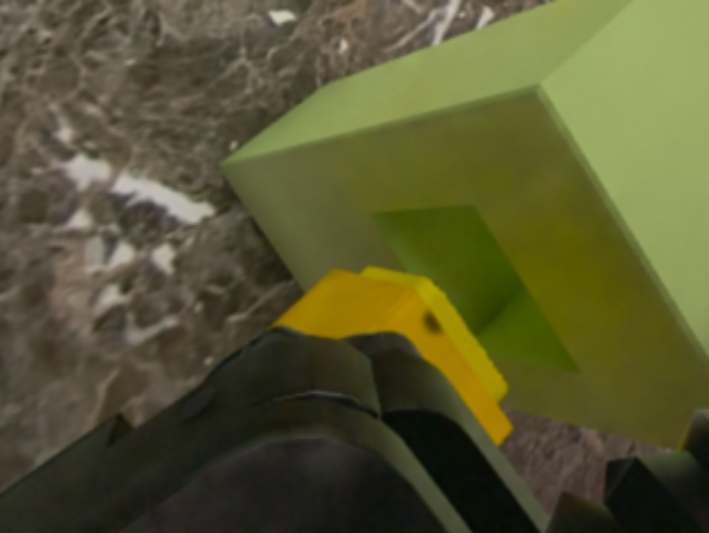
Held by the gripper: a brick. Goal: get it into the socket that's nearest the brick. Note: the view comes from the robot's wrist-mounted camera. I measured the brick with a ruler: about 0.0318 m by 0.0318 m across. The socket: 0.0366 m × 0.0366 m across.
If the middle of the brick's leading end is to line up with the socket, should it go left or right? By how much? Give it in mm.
0.9 mm left
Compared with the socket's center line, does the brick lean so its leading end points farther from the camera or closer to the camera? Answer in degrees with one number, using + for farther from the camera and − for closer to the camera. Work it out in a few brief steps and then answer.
If it were straight, the brick would be seen about 67° from end-on
It's seen about 72° from end-on
Its back end leans 72 - 67 = 5° farther from the camera, so its leading end points closer to the camera
Answer: -5
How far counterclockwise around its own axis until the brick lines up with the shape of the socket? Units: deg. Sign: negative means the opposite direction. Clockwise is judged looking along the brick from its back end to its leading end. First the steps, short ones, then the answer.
Across its leading end, its midline runs from (396, 270) to (472, 379)
Matched to the socket, that would run from (394, 269) to (474, 379)
So it's rolled about 2° clockwise
Answer: 2
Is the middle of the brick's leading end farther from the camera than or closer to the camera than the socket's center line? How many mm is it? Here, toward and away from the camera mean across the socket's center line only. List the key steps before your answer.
Leading end at (435, 325), socket at (466, 286)
Gap along the axis ≈ 9.9 mm
Pushed straight in, it lands at (468, 291)
Its miss has a component of 1.6 px farther from the camera
Scale that way ≈ 2.27 px/mm
Offset = 1.6 / 2.27 = 0.7 mm
Answer: 0.7 mm farther
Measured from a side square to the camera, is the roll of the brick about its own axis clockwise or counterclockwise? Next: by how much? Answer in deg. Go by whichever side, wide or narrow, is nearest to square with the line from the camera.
28° clockwise
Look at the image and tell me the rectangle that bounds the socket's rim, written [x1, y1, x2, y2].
[368, 204, 582, 373]
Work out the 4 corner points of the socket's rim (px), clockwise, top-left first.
(368, 212), (473, 204), (582, 373), (461, 352)
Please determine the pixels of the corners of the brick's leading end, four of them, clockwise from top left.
(363, 263), (434, 277), (515, 394), (435, 365)
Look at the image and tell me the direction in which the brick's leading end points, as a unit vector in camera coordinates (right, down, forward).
[0.71, -0.58, 0.40]
